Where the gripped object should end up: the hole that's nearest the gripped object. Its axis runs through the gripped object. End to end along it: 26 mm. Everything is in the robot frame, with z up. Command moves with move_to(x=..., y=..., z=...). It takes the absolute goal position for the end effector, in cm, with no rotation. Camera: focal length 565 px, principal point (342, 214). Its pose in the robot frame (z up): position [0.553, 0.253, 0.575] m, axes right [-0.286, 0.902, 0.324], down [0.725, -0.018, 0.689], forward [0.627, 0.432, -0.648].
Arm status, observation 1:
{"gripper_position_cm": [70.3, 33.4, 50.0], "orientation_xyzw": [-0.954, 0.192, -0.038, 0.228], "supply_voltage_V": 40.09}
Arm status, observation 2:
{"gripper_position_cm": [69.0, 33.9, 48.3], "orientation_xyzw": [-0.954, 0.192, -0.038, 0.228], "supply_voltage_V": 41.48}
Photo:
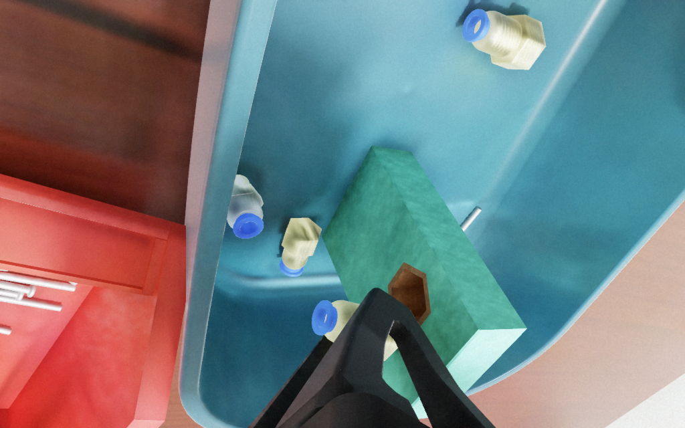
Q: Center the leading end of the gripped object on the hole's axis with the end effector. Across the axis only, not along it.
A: move_to(x=68.4, y=34.0, z=47.4)
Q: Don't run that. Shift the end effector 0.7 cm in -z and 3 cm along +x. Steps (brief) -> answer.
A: Now at [69.0, 33.9, 48.3]
Move by [3.0, 0.0, -0.7]
x: 69.0 + 3.0 = 72.0
y: 33.9 + 0.0 = 33.9
z: 48.3 - 0.7 = 47.6
Answer: move_to(x=72.0, y=33.9, z=47.6)
